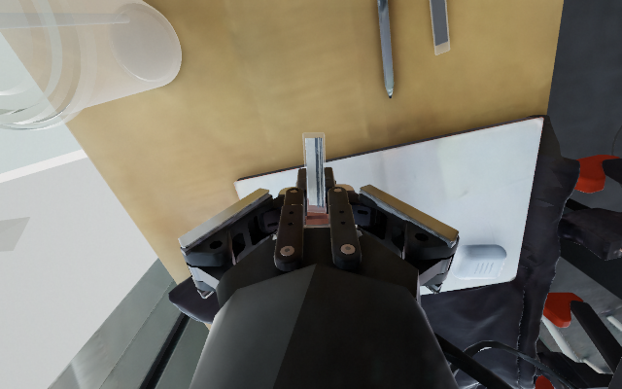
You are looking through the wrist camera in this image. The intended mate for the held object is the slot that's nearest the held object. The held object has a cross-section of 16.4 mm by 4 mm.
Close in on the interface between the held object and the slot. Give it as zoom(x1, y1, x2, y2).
zoom(280, 130, 380, 230)
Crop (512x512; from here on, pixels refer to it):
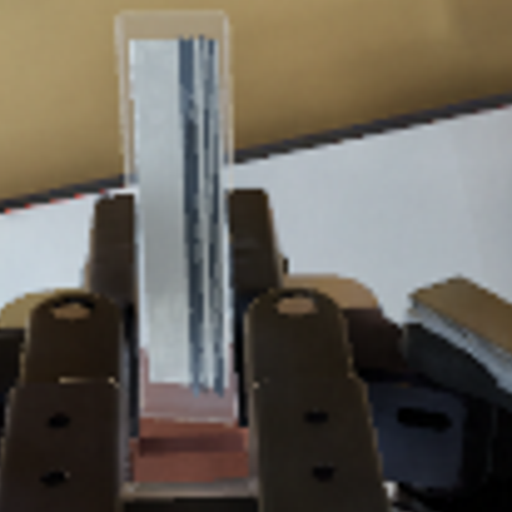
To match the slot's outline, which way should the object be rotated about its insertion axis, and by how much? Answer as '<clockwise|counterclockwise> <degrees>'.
counterclockwise 12
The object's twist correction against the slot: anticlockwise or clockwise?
The twist correction is anticlockwise.
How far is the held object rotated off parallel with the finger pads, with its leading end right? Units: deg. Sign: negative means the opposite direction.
0
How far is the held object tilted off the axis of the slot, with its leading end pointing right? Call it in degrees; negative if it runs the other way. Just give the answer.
0
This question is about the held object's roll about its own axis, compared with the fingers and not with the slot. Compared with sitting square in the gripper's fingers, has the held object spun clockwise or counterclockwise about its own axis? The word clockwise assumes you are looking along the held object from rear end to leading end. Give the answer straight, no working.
Clockwise
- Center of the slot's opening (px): [191, 444]
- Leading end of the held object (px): [189, 416]
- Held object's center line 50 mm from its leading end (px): [176, 127]
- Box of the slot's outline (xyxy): [136, 433, 247, 455]
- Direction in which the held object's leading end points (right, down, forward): [0.05, 0.90, 0.43]
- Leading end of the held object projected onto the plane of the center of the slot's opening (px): [190, 438]
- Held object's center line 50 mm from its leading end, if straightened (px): [178, 128]
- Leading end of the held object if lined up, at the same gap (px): [190, 422]
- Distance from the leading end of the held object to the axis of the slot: 2.1 mm
